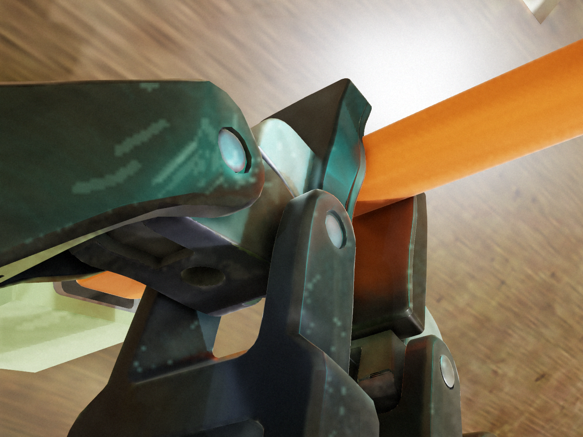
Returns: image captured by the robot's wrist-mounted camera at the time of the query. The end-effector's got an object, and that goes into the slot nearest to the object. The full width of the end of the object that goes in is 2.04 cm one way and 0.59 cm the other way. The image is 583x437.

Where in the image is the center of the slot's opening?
(99, 285)

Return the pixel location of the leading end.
(104, 283)

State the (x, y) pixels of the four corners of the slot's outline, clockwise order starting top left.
(62, 259), (133, 280), (134, 310), (60, 291)

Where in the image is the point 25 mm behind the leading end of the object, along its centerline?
(177, 253)

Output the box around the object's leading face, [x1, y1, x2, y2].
[71, 262, 133, 302]

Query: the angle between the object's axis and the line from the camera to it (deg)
42

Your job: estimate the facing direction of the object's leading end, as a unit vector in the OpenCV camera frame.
[-0.81, 0.32, 0.49]

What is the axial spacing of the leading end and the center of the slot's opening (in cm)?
0.16

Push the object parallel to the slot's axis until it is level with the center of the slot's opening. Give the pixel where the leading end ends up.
(99, 284)

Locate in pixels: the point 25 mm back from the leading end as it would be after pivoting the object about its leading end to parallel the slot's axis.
(181, 250)

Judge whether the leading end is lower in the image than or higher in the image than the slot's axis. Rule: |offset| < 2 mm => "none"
none

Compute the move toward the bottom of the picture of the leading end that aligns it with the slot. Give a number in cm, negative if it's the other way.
0.02

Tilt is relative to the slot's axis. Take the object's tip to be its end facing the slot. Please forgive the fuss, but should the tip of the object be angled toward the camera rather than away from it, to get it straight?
Yes

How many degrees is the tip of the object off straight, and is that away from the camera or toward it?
4°, away from the camera

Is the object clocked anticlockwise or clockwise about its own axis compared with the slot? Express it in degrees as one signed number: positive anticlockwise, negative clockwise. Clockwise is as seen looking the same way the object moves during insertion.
-1

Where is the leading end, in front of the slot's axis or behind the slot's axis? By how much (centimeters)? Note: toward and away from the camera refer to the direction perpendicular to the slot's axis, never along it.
0.00 cm

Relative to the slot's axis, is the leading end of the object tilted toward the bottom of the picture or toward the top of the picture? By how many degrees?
0°
